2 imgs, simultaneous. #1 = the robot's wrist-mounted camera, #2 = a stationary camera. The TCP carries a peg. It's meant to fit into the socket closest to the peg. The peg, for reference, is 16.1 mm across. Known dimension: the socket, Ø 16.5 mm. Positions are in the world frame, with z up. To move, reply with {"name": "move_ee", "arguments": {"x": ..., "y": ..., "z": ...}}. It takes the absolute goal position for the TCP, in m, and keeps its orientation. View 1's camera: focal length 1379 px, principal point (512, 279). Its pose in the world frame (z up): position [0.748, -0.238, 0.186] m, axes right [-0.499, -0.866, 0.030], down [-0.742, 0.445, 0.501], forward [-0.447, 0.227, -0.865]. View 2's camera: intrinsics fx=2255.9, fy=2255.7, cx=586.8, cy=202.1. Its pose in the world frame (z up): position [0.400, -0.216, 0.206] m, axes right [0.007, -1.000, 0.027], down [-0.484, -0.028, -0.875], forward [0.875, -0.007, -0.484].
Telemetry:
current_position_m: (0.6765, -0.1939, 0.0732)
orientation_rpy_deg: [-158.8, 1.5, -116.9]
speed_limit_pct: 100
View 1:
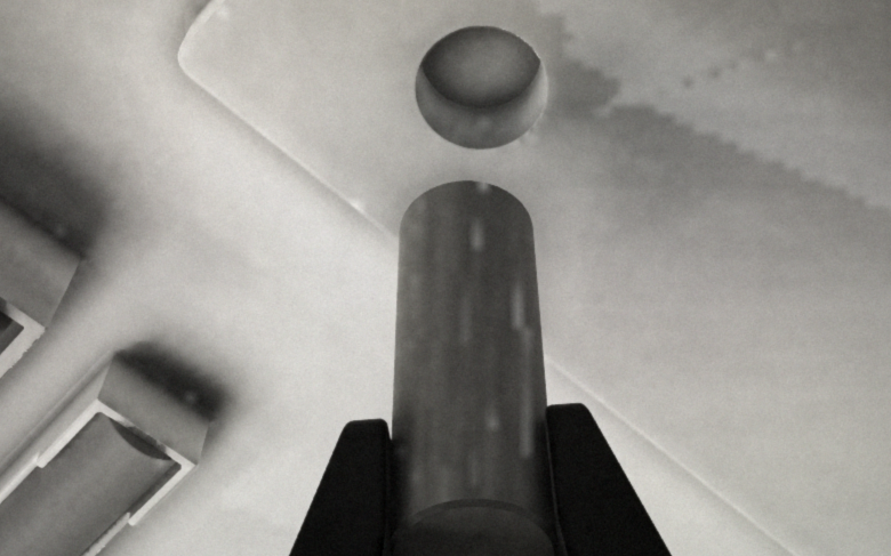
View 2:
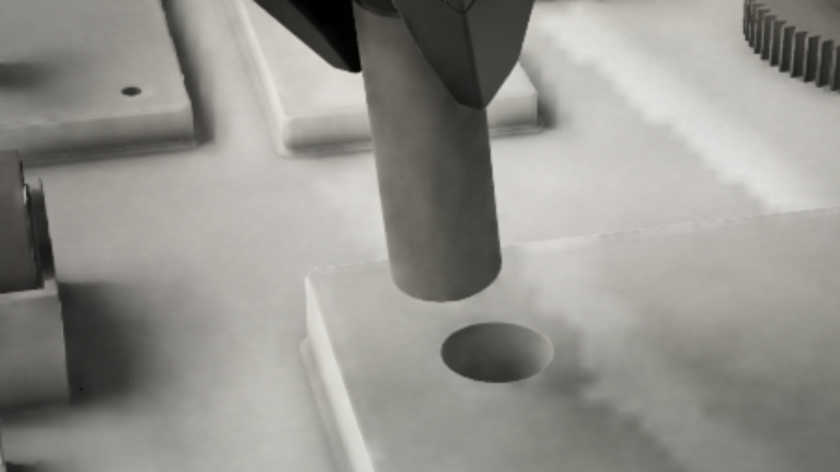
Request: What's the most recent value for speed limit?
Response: 100%
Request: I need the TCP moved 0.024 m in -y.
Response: {"name": "move_ee", "arguments": {"x": 0.6765, "y": -0.2179, "z": 0.0732}}
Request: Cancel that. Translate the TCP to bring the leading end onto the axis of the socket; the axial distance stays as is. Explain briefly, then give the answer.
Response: Now at (0.6765, -0.1939, 0.0732)
Move by (0.0081, -0.0072, 0.0000)
x: 0.6765 + 0.0081 = 0.6846
y: -0.1939 - 0.0072 = -0.2011
z: 0.0732 + 0.0000 = 0.0732
Answer: {"name": "move_ee", "arguments": {"x": 0.6846, "y": -0.2011, "z": 0.0732}}
